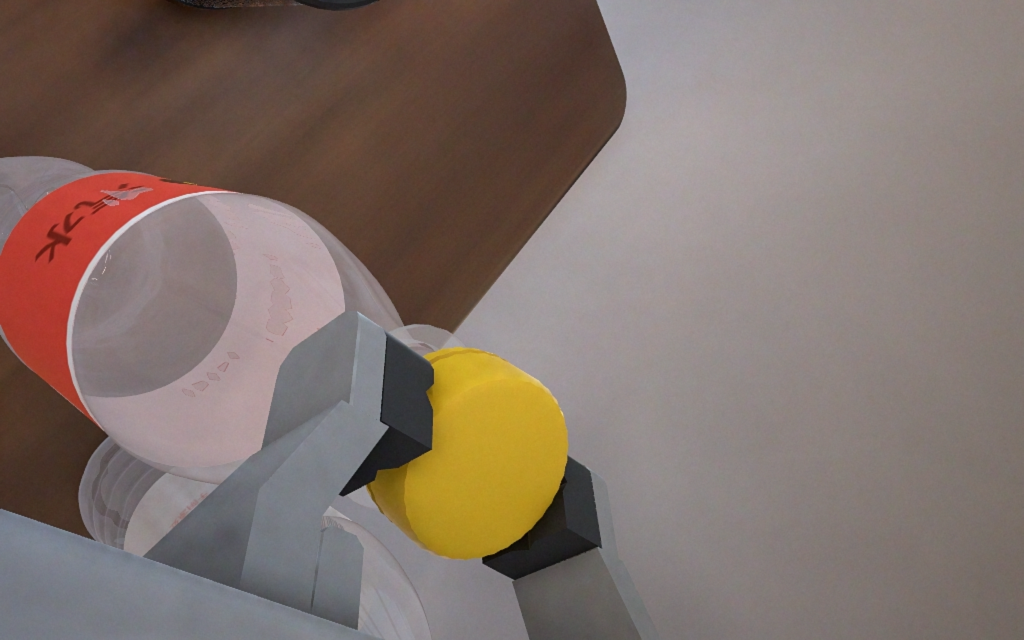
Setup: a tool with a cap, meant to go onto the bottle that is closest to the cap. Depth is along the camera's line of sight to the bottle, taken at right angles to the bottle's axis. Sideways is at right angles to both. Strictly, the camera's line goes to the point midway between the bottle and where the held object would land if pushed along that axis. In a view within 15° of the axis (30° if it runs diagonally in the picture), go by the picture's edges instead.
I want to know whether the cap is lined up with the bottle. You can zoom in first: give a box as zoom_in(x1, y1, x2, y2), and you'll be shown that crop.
zoom_in(250, 260, 560, 570)
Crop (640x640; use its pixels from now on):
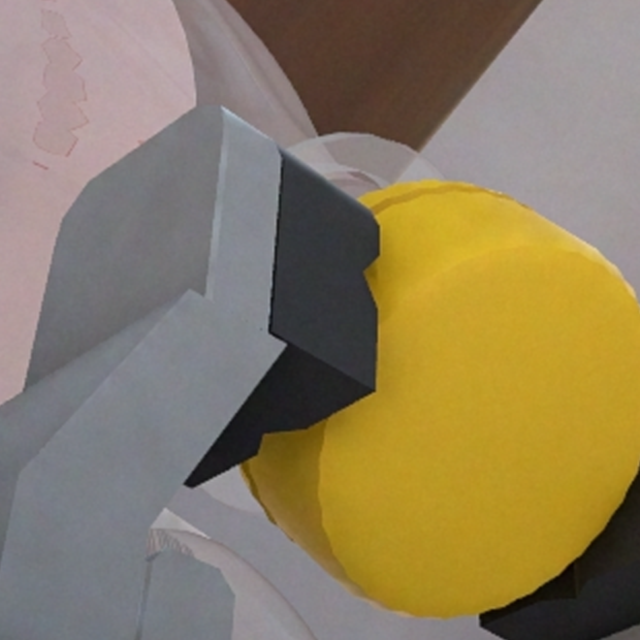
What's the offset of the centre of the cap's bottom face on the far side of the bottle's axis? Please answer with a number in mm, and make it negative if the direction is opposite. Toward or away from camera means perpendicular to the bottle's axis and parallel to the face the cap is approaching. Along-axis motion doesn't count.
0.0
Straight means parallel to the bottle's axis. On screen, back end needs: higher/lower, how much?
Higher, 7°
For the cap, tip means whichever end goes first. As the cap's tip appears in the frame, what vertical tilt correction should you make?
Tip tilted down
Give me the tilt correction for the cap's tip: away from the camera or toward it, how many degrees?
Toward the camera, 10°
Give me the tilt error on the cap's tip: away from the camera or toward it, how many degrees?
Away from the camera, 10°
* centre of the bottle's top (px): [337, 332]
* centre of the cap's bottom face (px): [406, 364]
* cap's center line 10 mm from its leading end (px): [470, 413]
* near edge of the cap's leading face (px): [255, 288]
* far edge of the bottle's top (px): [456, 387]
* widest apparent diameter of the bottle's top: 403 px
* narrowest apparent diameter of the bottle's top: 287 px
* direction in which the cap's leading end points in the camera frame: [-0.55, -0.24, 0.80]
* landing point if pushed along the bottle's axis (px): [337, 332]
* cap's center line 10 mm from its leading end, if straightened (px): [493, 405]
